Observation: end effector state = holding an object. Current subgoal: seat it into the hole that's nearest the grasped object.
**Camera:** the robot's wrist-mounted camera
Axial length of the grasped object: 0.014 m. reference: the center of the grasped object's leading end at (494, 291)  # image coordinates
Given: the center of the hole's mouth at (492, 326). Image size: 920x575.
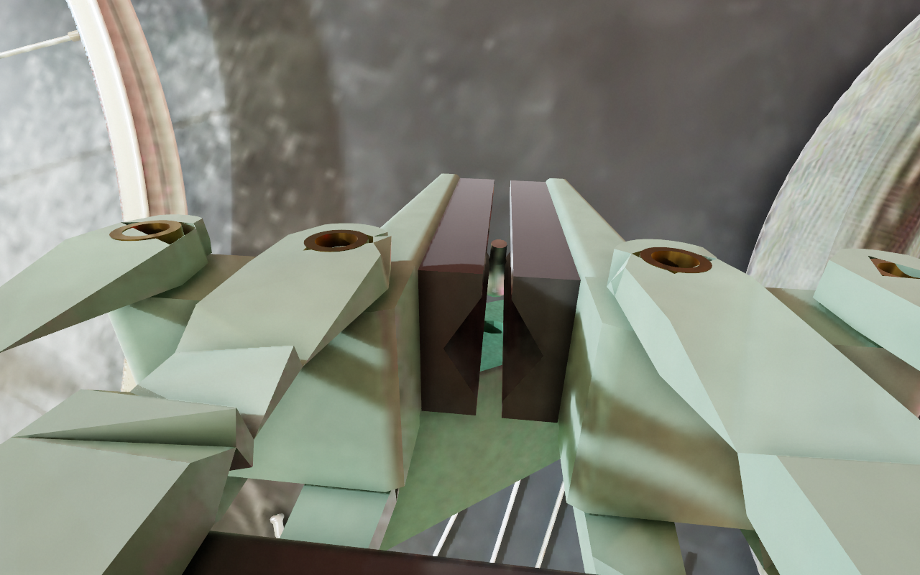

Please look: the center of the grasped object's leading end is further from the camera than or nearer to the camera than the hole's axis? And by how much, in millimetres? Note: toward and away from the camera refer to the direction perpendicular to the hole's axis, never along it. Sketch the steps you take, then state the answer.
Leading end at (494, 291), hole at (492, 326)
Gap along the axis ≈ 9.4 mm
Pushed straight in, it lands at (491, 326)
Its miss has a component of 0.1 px nearer to the camera
Scale that way ≈ 1.52 px/mm
Offset = 0.1 / 1.52 = 0.1 mm
Answer: nearer, 0.1 mm
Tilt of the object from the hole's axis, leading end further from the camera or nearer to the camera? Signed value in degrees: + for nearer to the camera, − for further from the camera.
-21
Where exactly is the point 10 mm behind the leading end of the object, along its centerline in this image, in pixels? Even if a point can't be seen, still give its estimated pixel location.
(497, 256)
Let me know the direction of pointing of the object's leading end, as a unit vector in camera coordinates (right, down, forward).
[-0.02, 0.78, 0.62]
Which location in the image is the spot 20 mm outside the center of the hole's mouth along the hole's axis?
(499, 248)
